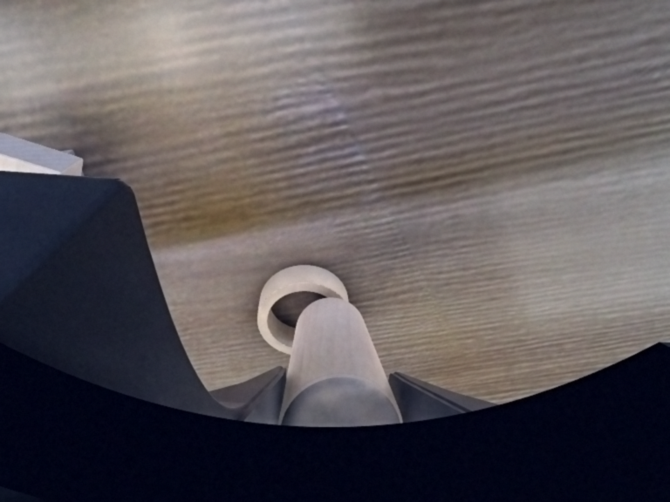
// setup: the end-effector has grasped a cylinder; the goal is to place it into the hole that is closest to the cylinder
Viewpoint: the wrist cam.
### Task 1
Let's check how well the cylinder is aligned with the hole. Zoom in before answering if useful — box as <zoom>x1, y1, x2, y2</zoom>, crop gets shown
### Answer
<zoom>90, 112, 480, 502</zoom>
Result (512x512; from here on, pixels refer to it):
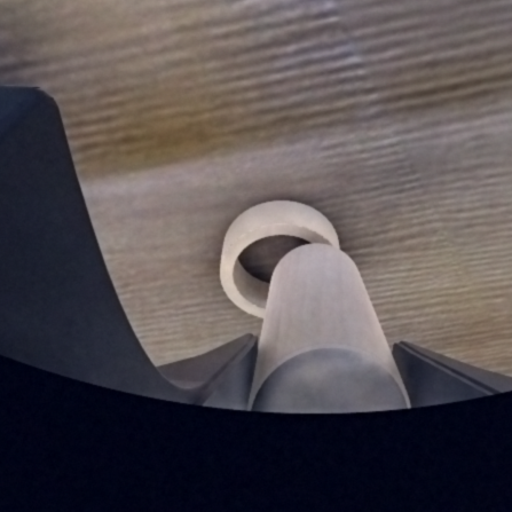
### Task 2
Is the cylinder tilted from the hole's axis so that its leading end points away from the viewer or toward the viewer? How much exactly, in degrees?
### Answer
Away, 24°
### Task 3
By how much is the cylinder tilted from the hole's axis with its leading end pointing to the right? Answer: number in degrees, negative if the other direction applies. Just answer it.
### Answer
1
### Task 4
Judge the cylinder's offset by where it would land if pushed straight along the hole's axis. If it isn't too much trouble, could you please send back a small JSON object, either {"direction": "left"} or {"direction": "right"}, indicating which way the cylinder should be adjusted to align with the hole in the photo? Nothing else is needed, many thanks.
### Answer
{"direction": "left"}
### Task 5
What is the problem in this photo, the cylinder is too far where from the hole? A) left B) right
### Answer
B
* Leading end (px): [316, 288]
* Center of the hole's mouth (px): [281, 274]
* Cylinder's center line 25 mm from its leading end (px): [318, 312]
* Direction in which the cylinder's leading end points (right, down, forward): [-0.03, -0.10, 0.99]
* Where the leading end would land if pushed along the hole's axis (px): [315, 272]
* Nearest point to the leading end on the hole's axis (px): [281, 290]
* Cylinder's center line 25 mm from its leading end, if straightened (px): [320, 343]
